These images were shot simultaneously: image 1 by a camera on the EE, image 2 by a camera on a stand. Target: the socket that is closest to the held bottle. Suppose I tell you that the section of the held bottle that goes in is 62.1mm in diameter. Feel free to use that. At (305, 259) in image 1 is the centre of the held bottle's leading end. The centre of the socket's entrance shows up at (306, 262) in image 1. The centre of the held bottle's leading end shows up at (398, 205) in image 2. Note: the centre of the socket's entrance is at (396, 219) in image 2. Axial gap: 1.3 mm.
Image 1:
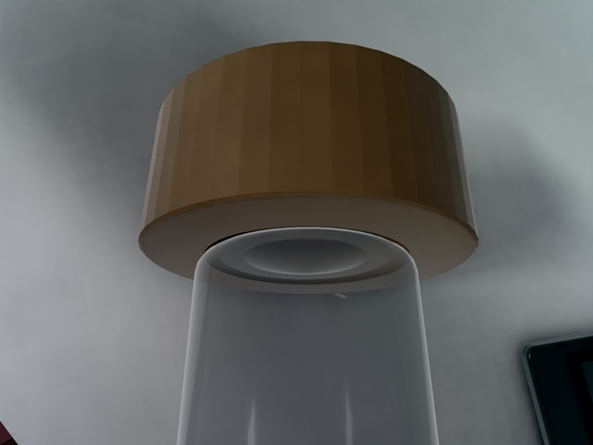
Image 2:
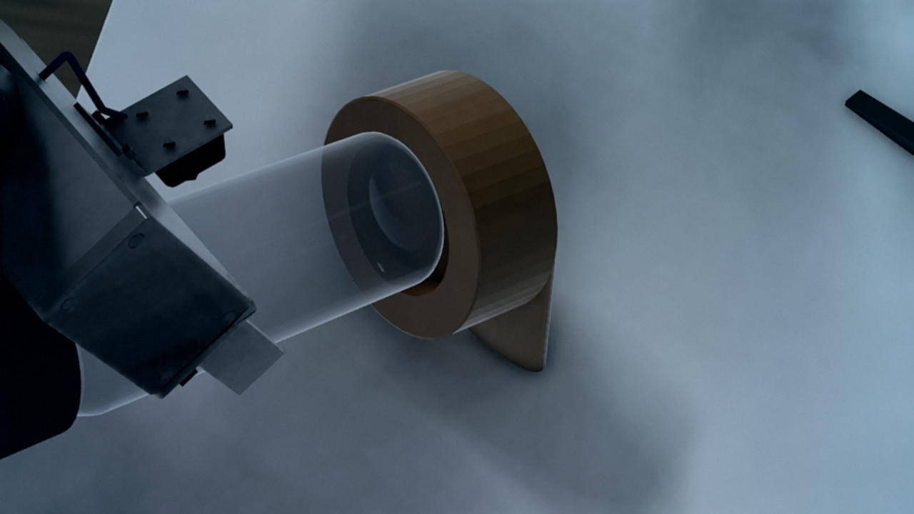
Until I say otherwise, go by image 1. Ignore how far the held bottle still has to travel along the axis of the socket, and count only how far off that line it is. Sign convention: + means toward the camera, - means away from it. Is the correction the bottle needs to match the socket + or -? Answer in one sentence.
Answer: The correction is -.
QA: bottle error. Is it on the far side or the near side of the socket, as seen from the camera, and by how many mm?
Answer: Near side, 8.0 mm
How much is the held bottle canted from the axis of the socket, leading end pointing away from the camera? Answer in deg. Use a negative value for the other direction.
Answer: 0
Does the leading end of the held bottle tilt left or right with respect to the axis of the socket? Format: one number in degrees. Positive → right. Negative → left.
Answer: -1
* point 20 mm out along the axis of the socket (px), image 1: (306, 328)
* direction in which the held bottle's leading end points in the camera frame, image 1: [0.00, -0.93, 0.37]
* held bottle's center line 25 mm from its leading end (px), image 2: (347, 224)
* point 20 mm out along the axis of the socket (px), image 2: (356, 234)
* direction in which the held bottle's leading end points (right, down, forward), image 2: [0.76, -0.31, 0.58]
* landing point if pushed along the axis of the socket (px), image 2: (400, 204)
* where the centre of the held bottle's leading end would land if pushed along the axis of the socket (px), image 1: (305, 254)
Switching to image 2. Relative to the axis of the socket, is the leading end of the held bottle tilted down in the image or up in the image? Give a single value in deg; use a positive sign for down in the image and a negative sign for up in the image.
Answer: 0
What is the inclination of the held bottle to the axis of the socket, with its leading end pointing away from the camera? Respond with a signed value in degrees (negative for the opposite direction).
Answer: 0
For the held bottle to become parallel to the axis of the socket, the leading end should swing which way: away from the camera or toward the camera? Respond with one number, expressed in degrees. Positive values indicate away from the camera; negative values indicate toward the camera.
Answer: 0
